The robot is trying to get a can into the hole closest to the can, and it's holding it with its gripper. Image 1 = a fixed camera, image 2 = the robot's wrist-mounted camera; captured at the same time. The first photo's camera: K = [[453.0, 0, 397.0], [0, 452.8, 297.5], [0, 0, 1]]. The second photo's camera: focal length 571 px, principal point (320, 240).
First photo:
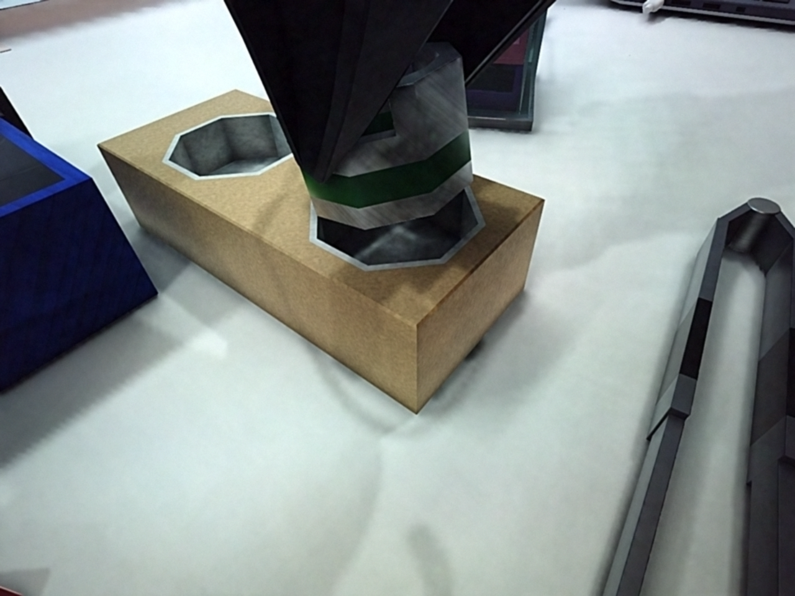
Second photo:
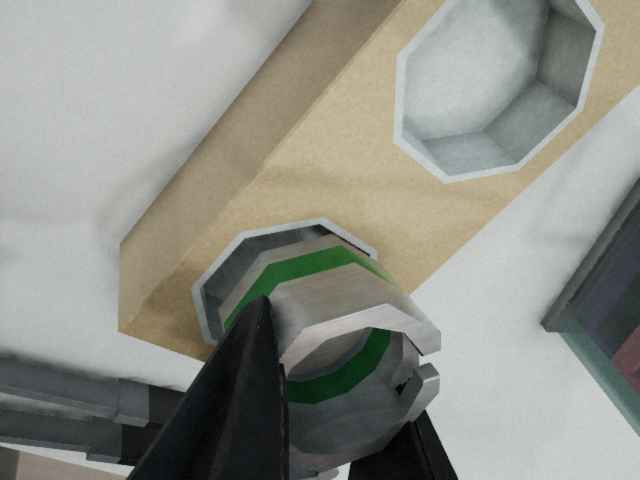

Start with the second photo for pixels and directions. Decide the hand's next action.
Tilt the can's back end 7° to the left and 8° further from the camera, pivoting on its leading end. Move the can 2.6 mm to the left. Then guide it straight in.
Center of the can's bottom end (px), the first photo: (391, 184)
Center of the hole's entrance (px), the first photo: (394, 211)
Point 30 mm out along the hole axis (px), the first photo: (390, 104)
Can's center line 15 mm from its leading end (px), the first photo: (380, 131)
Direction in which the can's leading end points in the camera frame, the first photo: [0.19, 0.75, 0.64]
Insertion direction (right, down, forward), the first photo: [0.03, 0.70, 0.71]
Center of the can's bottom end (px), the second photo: (305, 312)
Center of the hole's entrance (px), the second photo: (289, 296)
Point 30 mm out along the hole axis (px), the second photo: (318, 389)
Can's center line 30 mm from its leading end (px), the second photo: (352, 394)
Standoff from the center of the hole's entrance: 7.1 mm
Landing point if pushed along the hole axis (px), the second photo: (299, 293)
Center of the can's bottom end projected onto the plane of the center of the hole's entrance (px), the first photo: (392, 206)

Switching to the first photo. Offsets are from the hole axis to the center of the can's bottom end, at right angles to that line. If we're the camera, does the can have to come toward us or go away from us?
toward us

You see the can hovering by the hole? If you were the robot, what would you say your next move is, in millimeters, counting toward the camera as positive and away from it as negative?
+2.6 mm
